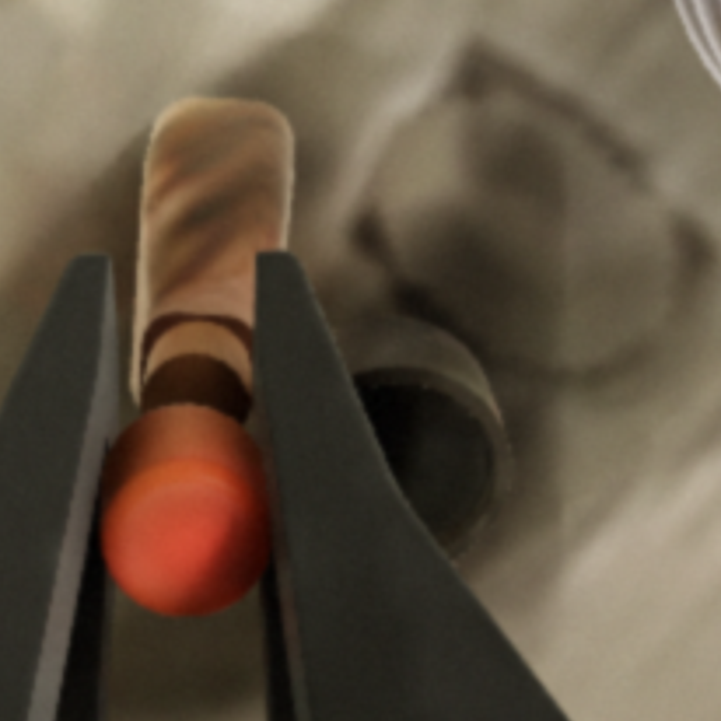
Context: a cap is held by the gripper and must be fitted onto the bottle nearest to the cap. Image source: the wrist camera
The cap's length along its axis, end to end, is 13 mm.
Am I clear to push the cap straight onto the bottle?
No. Swing the cap's tail end 3° left, pivoting on its leading end. Then guide it straight on.
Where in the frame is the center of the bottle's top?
x=194, y=404
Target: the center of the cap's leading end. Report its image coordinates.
x=184, y=478
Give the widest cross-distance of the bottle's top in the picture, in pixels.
109 px
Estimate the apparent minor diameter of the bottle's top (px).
102 px
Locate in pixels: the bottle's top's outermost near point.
x=201, y=353
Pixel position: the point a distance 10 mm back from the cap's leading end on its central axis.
x=185, y=527
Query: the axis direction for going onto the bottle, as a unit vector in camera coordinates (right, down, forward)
[0.14, -0.35, 0.93]
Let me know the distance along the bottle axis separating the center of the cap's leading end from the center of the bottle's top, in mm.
16.8 mm
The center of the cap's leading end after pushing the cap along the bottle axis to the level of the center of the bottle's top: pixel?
x=193, y=404
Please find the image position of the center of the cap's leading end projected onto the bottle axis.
x=185, y=478
